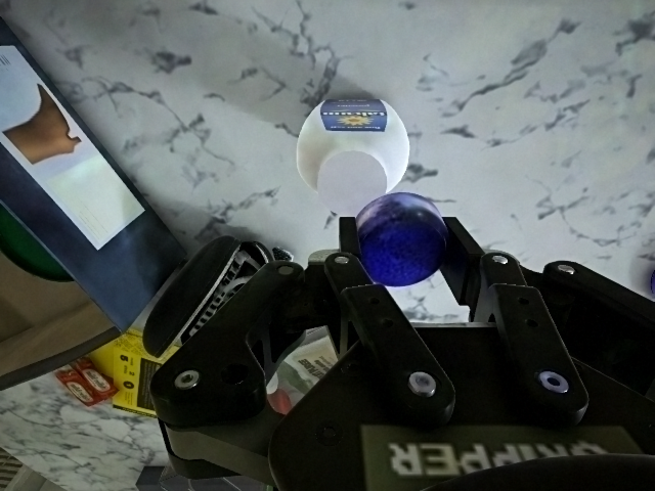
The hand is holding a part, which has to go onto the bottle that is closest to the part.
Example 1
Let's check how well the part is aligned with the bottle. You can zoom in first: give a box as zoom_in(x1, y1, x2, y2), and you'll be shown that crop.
zoom_in(290, 80, 530, 320)
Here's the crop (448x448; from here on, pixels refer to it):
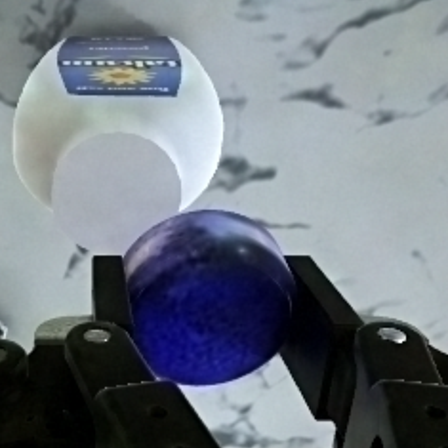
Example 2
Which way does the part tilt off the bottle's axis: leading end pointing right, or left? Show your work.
Leading end at (198, 283)
10 mm back along its center line: (205, 308)
If it were straight, that would be at (202, 304)
The difference has a component of 2.4 px right
At about 4.52 px/mm, that's 2.4 / 4.52 = 0.5 mm
Its back end leans asin(0.5 / 10) = 3° that way, so its leading end points left
Final answer: left
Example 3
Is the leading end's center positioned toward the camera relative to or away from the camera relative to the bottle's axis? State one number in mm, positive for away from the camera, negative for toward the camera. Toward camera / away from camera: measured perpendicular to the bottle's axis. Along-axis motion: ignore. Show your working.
Leading end at (198, 283), bottle at (116, 196)
Gap along the axis ≈ 36.4 mm
Pushed straight on, it lands at (186, 223)
Its miss has a component of 34.5 px away from the camera
Scale that way ≈ 3.34 px/mm
Offset = 34.5 / 3.34 = 10.3 mm
Final answer: 10.3
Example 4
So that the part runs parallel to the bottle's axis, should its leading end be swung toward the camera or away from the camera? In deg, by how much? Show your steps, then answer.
Leading end at (198, 283)
10 mm back along its center line: (205, 308)
If it were straight, that would be at (202, 304)
The difference has a component of 4.7 px away from the camera
At about 3.85 px/mm, that's 4.7 / 3.85 = 1.2 mm
Its back end leans asin(1.2 / 10) = 7° that way, so its leading end points toward the camera
Final answer: 7° away
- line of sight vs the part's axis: 36°
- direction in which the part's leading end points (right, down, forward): [-0.01, -0.59, 0.81]
